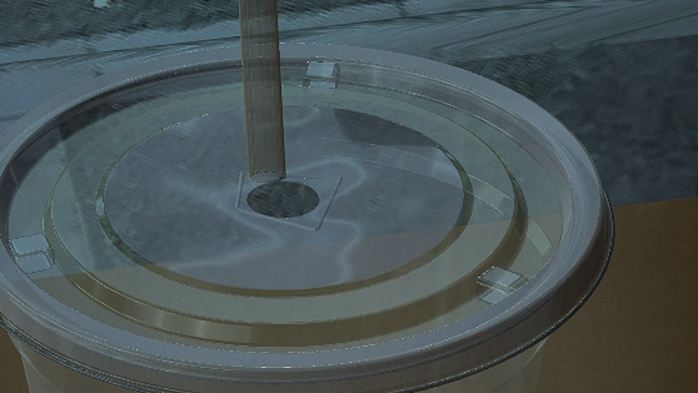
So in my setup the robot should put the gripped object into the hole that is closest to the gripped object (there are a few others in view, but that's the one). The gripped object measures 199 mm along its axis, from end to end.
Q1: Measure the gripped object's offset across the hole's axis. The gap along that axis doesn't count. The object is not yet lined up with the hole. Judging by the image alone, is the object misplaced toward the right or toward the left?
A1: Toward the left
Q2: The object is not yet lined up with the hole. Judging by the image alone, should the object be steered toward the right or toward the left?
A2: Toward the right
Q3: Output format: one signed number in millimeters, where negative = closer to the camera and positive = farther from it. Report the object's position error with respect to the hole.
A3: 1.4
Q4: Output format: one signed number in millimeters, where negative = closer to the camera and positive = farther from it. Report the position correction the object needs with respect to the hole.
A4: -1.4
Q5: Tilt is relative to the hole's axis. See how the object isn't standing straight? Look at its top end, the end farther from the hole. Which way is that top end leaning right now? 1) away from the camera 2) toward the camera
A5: 1
